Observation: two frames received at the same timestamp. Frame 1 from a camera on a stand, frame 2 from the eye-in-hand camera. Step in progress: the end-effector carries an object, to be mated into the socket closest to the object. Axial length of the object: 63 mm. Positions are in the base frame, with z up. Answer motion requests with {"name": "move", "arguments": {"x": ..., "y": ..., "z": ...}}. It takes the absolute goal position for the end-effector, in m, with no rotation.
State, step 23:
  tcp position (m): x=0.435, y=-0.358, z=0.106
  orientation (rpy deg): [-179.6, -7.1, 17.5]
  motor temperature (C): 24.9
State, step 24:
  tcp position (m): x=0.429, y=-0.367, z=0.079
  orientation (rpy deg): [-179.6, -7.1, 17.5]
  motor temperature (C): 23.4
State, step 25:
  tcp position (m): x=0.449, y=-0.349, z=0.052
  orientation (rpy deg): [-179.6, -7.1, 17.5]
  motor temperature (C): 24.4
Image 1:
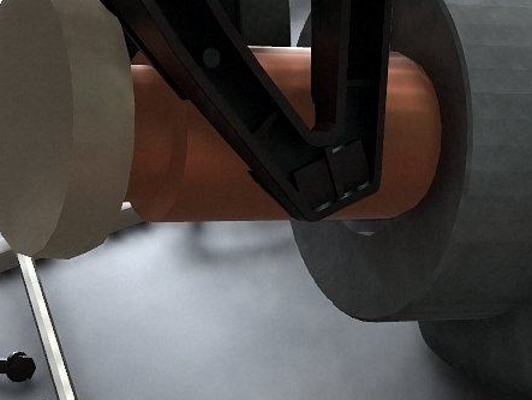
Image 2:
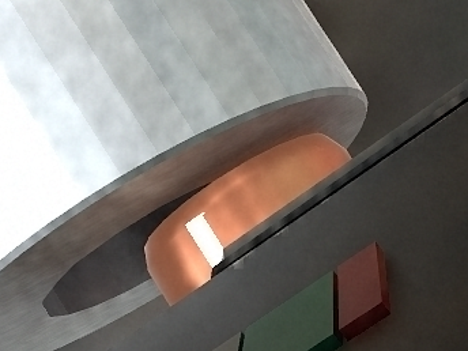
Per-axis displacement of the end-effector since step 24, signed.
x=0.020, y=0.018, z=-0.027
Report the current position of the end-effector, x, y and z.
x=0.449, y=-0.349, z=0.052
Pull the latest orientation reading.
[-179.6, -7.1, 17.5]
